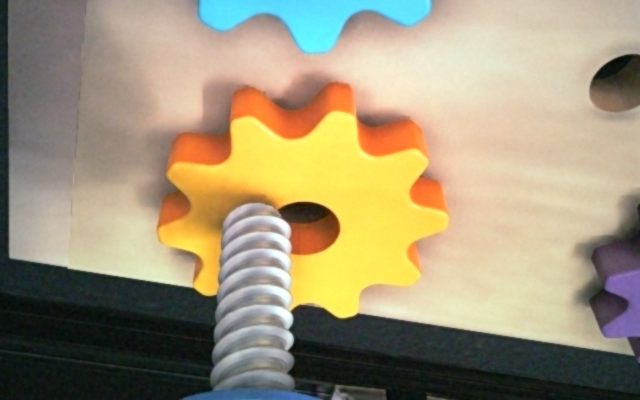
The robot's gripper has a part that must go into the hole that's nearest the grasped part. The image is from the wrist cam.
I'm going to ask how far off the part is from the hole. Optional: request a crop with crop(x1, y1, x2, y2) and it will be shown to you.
crop(70, 100, 370, 400)
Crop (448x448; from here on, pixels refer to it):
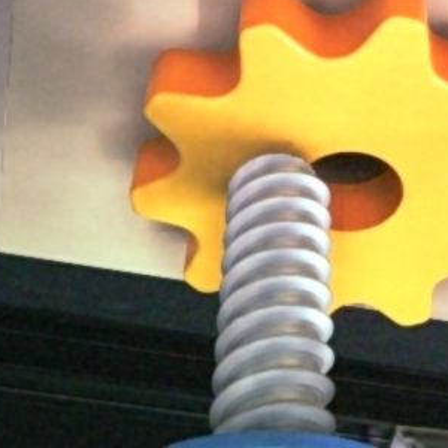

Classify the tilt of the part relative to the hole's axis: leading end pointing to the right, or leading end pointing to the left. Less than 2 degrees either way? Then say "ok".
ok

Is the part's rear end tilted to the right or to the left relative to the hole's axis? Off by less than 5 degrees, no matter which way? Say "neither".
neither

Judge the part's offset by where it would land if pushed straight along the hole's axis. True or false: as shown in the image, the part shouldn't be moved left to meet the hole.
True

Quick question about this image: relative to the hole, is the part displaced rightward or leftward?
It's displaced leftward.

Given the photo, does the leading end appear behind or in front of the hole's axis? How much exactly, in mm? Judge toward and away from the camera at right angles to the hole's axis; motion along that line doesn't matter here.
In front, 2.7 mm

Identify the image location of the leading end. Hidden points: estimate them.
(273, 186)

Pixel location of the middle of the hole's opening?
(348, 193)

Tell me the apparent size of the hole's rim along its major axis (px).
108 px

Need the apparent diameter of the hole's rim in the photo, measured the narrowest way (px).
79 px

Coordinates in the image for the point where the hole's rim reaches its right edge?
(403, 194)

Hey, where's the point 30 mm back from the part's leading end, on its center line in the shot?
(267, 390)

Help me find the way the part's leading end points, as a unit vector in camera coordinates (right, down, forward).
[-0.05, -0.65, 0.76]

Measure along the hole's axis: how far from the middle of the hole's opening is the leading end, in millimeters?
1.8 mm

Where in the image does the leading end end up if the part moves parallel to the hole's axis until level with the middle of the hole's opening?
(274, 176)
